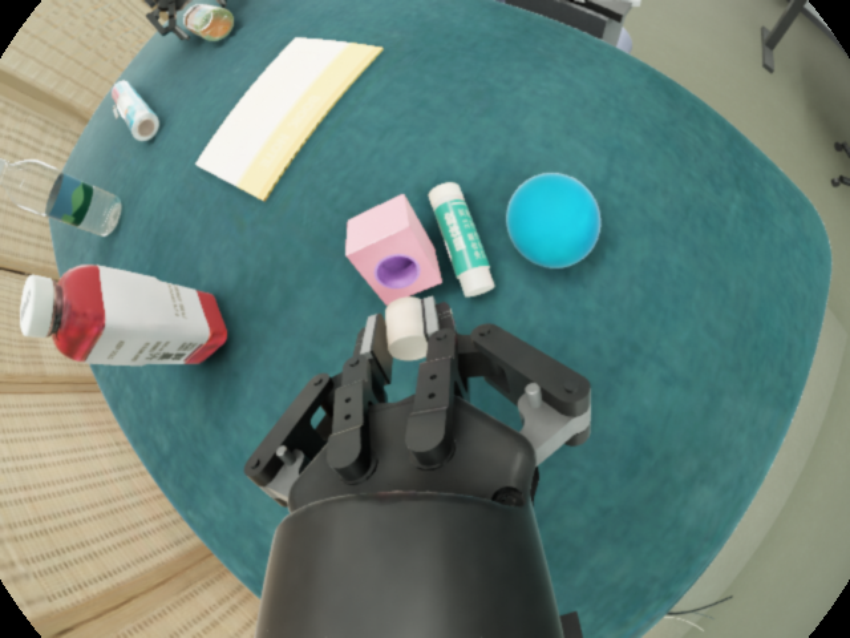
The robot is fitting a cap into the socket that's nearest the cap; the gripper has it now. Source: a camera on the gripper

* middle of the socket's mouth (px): (397, 272)
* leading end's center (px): (407, 311)
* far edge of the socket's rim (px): (399, 286)
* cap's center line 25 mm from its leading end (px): (411, 347)
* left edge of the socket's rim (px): (377, 274)
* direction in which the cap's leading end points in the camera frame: [-0.13, -0.78, 0.61]
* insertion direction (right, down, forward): [-0.13, -0.76, 0.64]
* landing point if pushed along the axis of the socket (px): (402, 275)
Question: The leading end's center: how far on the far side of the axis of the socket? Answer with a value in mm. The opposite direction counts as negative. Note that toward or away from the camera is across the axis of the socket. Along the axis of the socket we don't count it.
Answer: +3.6
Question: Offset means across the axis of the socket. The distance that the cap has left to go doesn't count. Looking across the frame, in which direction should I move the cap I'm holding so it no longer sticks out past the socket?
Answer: To the left.
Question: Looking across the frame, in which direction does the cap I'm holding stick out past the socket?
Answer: To the right.
